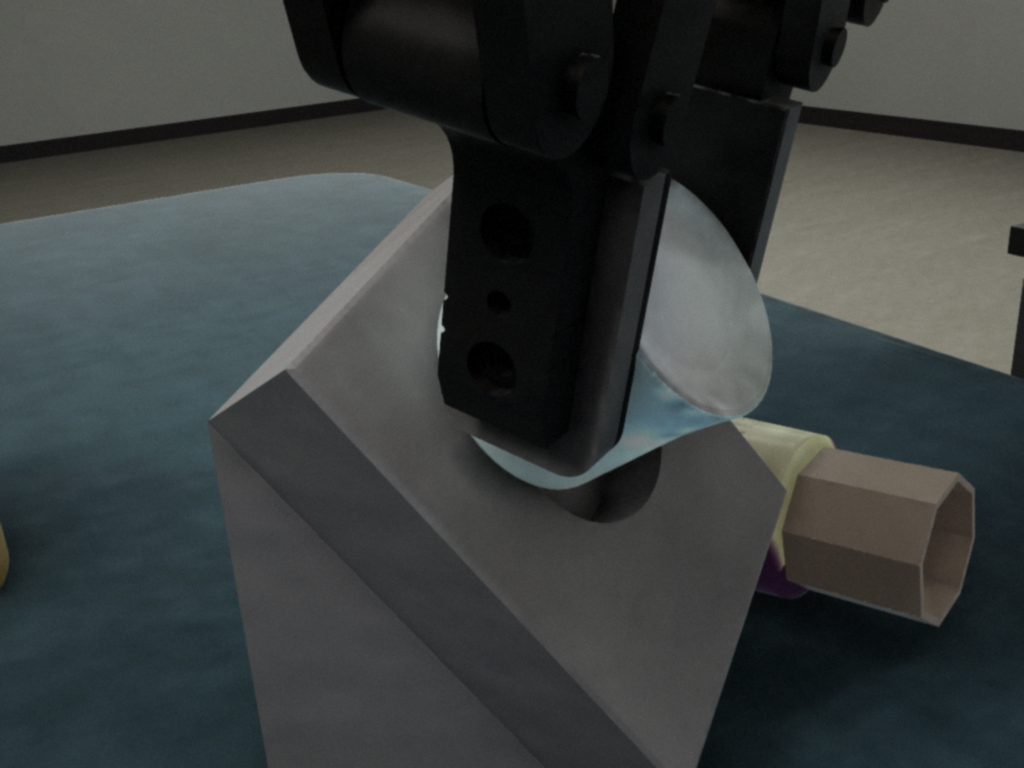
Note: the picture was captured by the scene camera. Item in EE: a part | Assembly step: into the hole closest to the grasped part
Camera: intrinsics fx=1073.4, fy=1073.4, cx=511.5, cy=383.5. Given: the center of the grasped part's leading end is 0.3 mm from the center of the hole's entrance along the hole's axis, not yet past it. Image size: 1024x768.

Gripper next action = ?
Move the part 7.3 mm down in the image and 8.0 mm away from the camera. Then slide it straight in.
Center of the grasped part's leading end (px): [529, 375]
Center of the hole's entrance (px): [581, 405]
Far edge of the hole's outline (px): [643, 373]
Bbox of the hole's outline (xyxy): [489, 295, 661, 523]
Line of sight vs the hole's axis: 51.3°
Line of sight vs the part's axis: 50.1°
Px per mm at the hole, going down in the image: 6.7
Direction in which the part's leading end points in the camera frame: [-0.67, 0.36, 0.66]
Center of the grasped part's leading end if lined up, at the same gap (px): [582, 404]
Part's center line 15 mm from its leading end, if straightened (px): [605, 336]
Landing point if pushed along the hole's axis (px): [528, 376]
